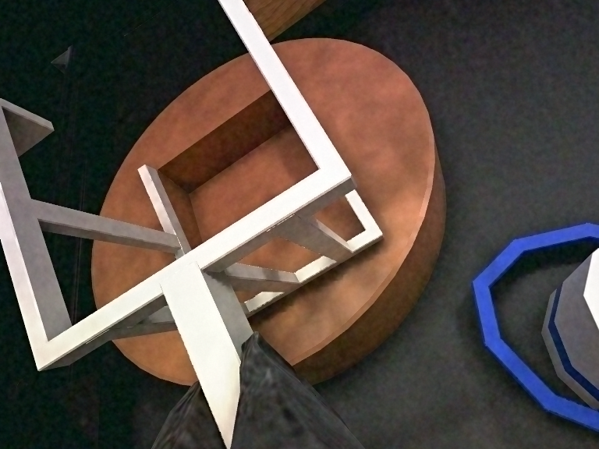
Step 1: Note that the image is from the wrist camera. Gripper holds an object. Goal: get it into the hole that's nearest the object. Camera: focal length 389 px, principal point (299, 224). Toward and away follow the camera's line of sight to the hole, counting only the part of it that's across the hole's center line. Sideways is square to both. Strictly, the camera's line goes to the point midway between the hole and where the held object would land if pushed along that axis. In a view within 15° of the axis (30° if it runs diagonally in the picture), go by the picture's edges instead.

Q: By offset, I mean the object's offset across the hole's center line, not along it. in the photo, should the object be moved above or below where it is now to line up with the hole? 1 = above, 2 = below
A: 1

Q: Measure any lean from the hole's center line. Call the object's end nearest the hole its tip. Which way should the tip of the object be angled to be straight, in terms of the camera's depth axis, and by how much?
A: Toward the camera, 18°

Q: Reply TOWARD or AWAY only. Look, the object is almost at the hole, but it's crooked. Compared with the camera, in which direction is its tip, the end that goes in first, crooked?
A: AWAY

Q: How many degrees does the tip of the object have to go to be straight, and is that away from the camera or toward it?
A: 18°, toward the camera

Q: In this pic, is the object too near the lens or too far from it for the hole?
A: Too near

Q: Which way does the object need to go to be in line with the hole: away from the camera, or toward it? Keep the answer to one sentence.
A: It needs to go away from the camera.

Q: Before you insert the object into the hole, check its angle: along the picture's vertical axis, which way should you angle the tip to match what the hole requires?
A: Down
